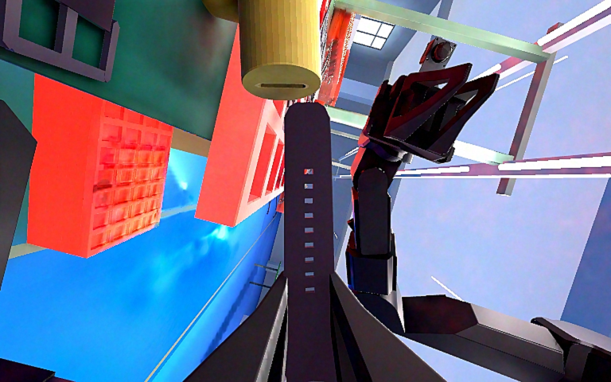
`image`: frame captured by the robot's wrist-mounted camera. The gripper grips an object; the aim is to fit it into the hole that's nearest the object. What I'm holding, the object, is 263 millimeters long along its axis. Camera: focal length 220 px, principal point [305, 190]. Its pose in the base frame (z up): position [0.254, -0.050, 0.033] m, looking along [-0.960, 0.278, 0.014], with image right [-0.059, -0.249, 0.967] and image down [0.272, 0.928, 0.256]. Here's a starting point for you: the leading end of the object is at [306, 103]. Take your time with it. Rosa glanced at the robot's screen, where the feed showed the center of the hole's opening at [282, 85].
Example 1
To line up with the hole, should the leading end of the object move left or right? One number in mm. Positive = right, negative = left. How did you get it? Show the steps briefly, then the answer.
Leading end at [306, 103], hole at [282, 85]
Gap along the axis ≈ 10.7 mm
Pushed straight in, it lands at [306, 78]
Its miss has a component of 24.0 px right
Scale that way ≈ 2.22 px/mm
Offset = 24.0 / 2.22 = 10.8 mm
So: -10.8

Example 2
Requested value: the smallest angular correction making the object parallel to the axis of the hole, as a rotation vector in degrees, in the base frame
[0, -1, 2]

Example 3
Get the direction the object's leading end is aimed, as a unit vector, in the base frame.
[-0.28, -0.92, -0.29]

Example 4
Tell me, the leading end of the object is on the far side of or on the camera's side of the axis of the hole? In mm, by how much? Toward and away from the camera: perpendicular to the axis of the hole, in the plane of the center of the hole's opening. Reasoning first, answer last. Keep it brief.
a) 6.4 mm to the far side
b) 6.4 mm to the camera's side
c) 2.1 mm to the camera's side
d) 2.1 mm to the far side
Leading end at [306, 103], hole at [282, 85]
Gap along the axis ≈ 10.7 mm
Pushed straight in, it lands at [306, 78]
Its miss has a component of 6.7 px towards the camera
Scale that way ≈ 1.05 px/mm
Offset = 6.7 / 1.05 = 6.4 mm
So: b

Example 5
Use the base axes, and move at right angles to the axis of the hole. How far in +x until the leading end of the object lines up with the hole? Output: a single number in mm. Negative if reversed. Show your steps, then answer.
Move right ≈ -10.8 mm, along [-0.10, -0.28, 0.96]
Move away from the camera ≈ 6.4 mm, along [-0.96, 0.27, -0.02]
x: -10.8 × -0.1 + 6.4 × -0.96 = -5.1 mm
So: -5.1

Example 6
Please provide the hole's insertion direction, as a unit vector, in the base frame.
[-0.25, -0.92, -0.29]

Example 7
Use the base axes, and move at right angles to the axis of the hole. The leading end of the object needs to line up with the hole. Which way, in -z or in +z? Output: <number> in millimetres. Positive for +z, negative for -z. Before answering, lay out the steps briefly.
Move right ≈ -10.8 mm, along [-0.10, -0.28, 0.96]
Move away from the camera ≈ 6.4 mm, along [-0.96, 0.27, -0.02]
z: -10.8 × 0.96 + 6.4 × -0.02 = -10.5 mm
So: -10.5

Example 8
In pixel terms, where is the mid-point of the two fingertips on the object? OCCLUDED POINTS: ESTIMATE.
[308, 280]

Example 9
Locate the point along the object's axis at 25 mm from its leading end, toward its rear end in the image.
[308, 159]

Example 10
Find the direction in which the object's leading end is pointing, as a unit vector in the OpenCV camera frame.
[-0.03, -1.00, 0.01]

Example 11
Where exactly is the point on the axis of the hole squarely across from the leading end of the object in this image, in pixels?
[283, 108]

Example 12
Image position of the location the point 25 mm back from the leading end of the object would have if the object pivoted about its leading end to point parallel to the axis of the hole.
[309, 160]

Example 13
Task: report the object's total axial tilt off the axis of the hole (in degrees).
2°
